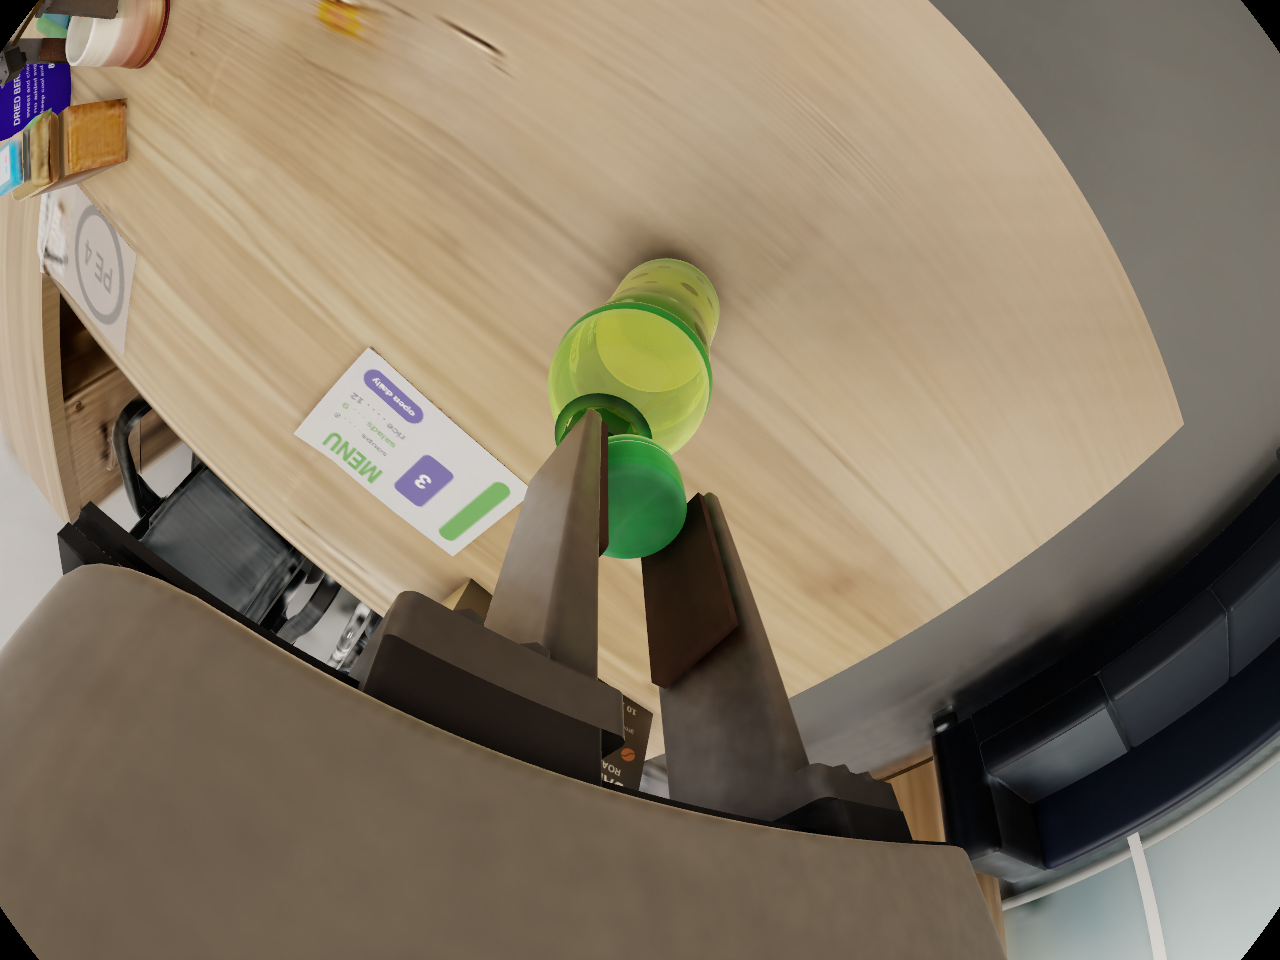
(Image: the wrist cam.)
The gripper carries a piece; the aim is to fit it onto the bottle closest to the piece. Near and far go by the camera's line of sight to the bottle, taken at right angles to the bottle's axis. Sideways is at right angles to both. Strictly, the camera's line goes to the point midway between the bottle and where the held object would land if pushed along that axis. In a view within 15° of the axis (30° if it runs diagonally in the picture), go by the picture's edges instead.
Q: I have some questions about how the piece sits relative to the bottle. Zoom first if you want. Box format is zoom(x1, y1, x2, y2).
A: zoom(540, 310, 810, 580)
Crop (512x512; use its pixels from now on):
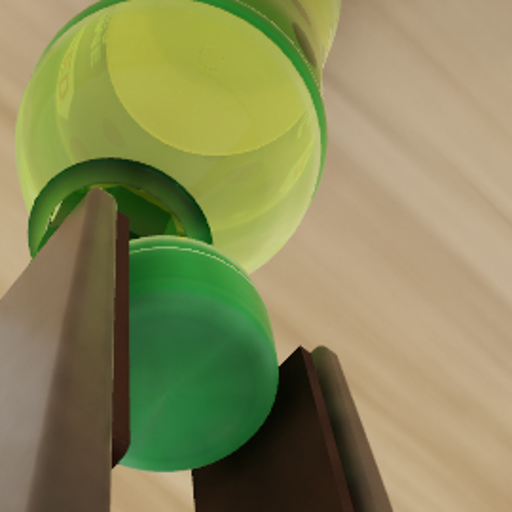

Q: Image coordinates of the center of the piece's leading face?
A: [162, 327]

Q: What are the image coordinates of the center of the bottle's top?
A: [99, 286]

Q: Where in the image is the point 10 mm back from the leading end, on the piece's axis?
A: [165, 368]

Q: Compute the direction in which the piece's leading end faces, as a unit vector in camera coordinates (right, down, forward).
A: [-0.06, -0.53, 0.85]

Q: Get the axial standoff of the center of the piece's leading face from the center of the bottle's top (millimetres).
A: 15.8

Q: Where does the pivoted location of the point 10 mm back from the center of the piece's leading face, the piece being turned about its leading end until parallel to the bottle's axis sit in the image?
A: [148, 368]

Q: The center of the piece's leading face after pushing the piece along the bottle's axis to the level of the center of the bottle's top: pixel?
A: [181, 273]

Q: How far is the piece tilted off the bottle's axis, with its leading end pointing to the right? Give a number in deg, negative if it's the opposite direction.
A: -12

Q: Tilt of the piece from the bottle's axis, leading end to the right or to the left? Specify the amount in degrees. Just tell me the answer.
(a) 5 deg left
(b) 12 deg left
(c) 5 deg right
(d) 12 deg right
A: b

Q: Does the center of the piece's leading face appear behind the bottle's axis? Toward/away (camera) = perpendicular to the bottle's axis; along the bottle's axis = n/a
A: no

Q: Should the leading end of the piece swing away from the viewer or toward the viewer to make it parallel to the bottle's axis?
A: toward
